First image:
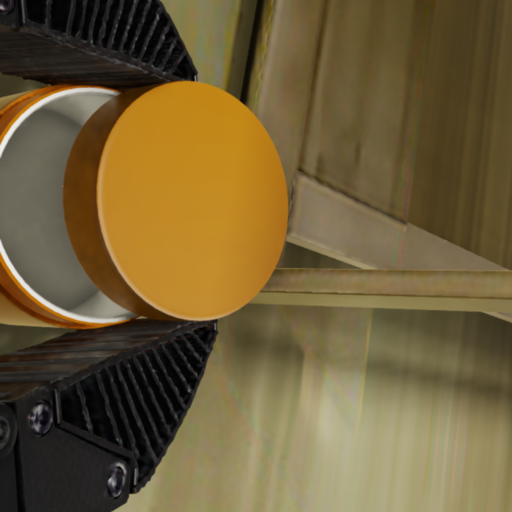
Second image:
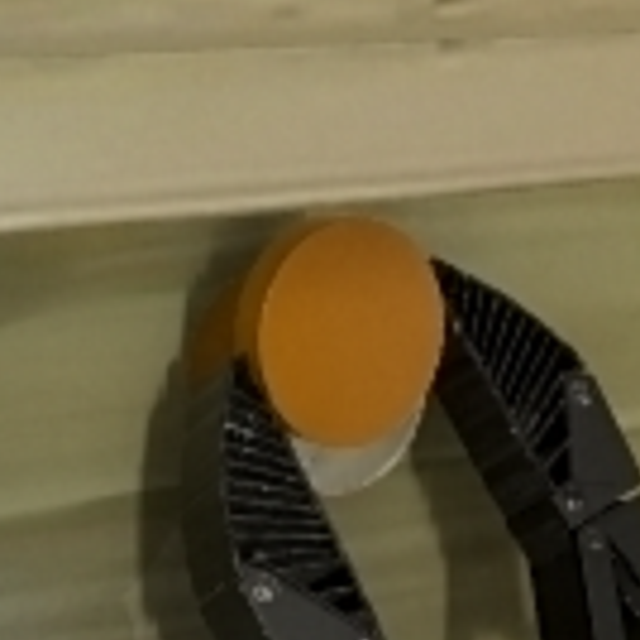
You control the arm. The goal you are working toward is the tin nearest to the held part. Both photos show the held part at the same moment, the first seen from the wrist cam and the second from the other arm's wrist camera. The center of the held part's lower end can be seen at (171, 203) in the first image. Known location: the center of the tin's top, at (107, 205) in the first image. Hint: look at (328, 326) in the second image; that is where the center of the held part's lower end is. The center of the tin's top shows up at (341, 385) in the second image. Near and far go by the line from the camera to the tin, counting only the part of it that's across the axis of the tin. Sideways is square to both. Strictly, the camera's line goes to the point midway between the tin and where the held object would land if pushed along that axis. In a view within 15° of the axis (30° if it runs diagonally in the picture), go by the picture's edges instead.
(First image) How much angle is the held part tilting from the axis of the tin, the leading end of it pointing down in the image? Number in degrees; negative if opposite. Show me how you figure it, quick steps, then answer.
Leading end at (171, 203)
10 mm back along its center line: (201, 201)
If it were straight, that would be at (201, 201)
The difference has a component of 0.5 px down in the image
At about 4.62 px/mm, that's 0.5 / 4.62 = 0.1 mm
Its rear end leans asin(0.1 / 10) = 1° that way, so its leading end points up in the image
Answer: -1
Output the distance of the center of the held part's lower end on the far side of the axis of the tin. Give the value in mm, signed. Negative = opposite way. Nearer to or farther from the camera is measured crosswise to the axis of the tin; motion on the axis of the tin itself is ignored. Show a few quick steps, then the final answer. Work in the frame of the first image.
The first image: leading end at (171, 203), tin at (107, 205)
The second image: leading end at (328, 326), tin at (341, 385)
Let g be the gap along the axis, d the offset away from the first image's camera, and s the offset downward in the first image
s ≈ 0.7 mm
In the first image it looks 13.0 mm out along the axis: 0.58 g + 0.82 d = 13.0
In the second image it looks -6.4 mm out along the axis: 0.56 g - 0.52 d + 0.65 s = -6.4
Solving: g = 1.5 mm, d = 14.8 mm
Answer: +14.8
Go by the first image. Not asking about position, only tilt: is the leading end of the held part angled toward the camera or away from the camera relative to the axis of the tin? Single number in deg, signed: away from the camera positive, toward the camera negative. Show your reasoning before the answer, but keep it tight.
If it were straight, the held part would be seen about 39° from end-on
It's seen about 39° from end-on
Its rear end leans 39 - 39 = 0°
Answer: 0
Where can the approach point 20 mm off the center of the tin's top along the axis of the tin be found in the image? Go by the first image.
(171, 200)
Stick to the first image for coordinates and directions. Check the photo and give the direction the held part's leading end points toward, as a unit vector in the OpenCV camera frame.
[-0.86, 0.01, 0.52]
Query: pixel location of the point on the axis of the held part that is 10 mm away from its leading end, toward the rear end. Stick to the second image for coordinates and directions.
(351, 331)
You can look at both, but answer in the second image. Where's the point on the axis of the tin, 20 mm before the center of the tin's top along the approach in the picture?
(388, 398)
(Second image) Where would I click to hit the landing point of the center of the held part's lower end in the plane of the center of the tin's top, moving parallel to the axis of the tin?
(325, 325)
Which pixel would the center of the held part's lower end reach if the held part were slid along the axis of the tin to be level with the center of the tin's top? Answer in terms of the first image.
(166, 204)
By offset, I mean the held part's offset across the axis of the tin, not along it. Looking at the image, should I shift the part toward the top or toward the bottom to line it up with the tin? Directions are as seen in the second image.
Shift it toward the bottom of the image.
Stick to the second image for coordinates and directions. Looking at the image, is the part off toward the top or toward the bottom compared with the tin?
It's off toward the top of the image.
